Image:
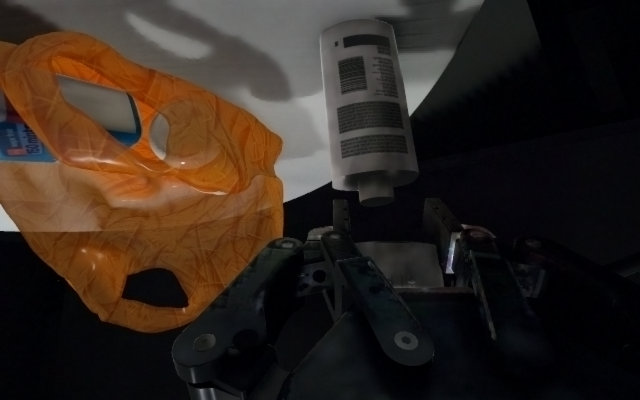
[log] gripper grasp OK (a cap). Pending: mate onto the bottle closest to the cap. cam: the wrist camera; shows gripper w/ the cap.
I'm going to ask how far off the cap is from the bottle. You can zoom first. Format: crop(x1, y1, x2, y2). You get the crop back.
crop(310, 190, 460, 340)
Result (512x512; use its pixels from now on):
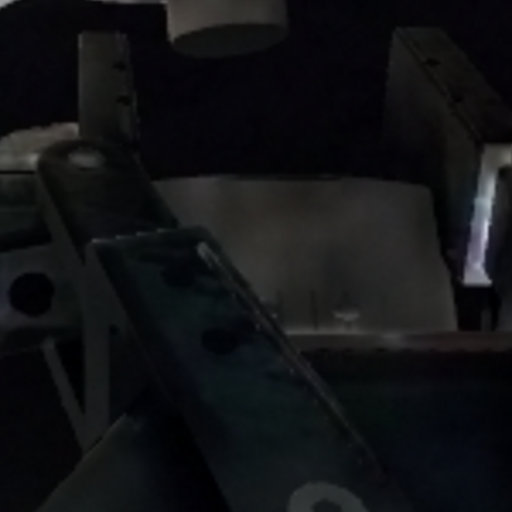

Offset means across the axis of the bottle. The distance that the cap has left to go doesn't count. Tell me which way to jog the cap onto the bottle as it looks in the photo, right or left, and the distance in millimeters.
Left, 3 millimeters

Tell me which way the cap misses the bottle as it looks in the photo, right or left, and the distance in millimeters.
Right, 3 millimeters

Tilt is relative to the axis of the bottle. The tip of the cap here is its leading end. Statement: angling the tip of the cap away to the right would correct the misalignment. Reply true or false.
false

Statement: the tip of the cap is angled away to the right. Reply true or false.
true

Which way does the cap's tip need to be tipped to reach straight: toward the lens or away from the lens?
Toward the lens, by 8.6°.

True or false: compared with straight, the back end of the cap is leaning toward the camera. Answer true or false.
true

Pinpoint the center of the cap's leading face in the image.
(269, 204)

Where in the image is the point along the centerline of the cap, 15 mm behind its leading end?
(277, 308)

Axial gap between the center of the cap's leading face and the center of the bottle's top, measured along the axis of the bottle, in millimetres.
25 mm

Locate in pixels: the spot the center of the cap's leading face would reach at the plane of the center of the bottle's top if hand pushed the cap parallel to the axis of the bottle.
(247, 38)

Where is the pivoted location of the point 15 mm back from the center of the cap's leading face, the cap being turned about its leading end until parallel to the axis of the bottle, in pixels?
(283, 309)
